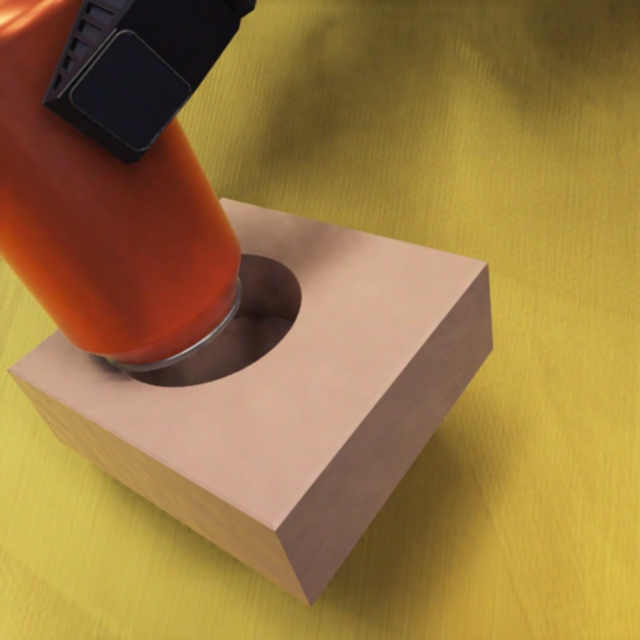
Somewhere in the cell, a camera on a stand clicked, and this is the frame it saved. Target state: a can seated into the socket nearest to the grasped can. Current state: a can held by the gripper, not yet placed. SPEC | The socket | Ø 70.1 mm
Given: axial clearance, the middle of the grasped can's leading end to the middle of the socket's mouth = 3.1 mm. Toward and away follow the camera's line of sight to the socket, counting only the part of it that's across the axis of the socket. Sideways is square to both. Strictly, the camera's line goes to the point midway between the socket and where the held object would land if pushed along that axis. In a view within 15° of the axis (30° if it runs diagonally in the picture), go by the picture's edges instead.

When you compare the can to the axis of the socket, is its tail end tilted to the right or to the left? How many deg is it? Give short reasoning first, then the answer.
Leading end at [172, 314]
50 mm back along its center line: [98, 199]
If it were straight, that would be at [115, 194]
The difference has a component of 17.9 px to the left
At about 3.32 px/mm, that's 17.9 / 3.32 = 5.4 mm
Its tail end leans asin(5.4 / 50) = 6° that way, so its leading end points to the right
Answer: left, 6 degrees
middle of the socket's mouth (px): [206, 313]
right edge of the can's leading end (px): [239, 278]
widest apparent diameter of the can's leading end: 155 px
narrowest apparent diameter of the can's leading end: 84 px
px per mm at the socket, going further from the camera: 1.7
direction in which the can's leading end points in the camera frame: [0.32, 0.71, 0.63]
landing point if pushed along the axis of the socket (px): [175, 321]
